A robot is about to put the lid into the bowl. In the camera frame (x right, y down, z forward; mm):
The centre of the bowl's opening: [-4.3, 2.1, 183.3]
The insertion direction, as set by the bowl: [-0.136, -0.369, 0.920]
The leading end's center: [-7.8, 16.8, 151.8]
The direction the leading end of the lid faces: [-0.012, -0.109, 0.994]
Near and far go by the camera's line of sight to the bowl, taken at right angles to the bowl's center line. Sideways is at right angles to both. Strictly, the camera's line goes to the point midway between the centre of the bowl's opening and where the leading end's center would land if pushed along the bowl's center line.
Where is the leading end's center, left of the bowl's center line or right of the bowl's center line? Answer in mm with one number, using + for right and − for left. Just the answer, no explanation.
-8.5
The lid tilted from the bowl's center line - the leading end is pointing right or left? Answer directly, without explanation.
Right
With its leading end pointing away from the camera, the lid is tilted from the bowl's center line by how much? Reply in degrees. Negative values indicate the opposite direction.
17
